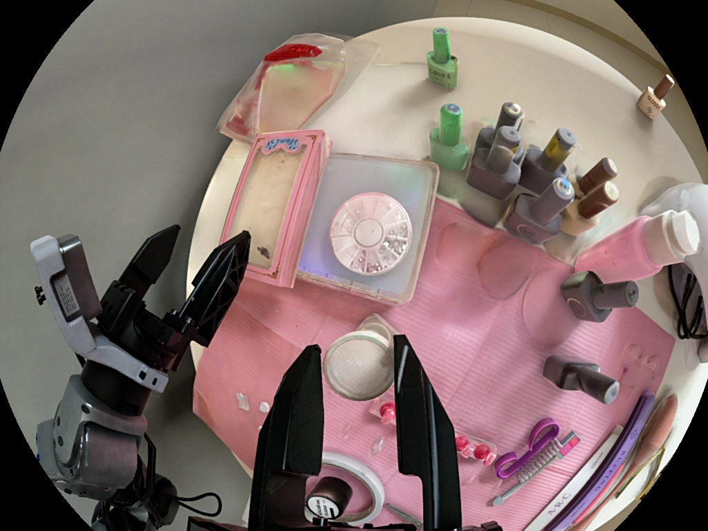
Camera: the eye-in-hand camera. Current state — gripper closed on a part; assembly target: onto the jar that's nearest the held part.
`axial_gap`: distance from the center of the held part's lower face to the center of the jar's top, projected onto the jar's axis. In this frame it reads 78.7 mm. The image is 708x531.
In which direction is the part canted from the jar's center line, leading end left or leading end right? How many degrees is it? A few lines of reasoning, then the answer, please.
Leading end at (361, 365)
10 mm back along its center line: (357, 372)
If it were straight, that would be at (355, 371)
The difference has a component of 2.3 px right
At about 2.51 px/mm, that's 2.3 / 2.51 = 0.9 mm
Its tail end leans asin(0.9 / 10) = 5° that way, so its leading end points left
So: left, 5°
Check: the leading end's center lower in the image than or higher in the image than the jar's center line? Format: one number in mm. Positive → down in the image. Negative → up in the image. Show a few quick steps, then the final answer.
Leading end at (361, 365), jar at (372, 340)
Gap along the axis ≈ 78.7 mm
Pushed straight on, it lands at (389, 338)
Its miss has a component of 2.0 px up in the image
Scale that way ≈ 1.35 px/mm
Offset = 2.0 / 1.35 = 1.5 mm
So: -1.5
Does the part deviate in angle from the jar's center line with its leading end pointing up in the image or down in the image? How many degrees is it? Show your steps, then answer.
Leading end at (361, 365)
10 mm back along its center line: (357, 372)
If it were straight, that would be at (355, 371)
The difference has a component of 1.0 px down in the image
At about 2.42 px/mm, that's 1.0 / 2.42 = 0.4 mm
Its tail end leans asin(0.4 / 10) = 2° that way, so its leading end points up in the image
So: up, 2°
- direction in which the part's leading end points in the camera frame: [0.19, 0.09, 0.98]
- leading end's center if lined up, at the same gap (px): (333, 366)
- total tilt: 6°
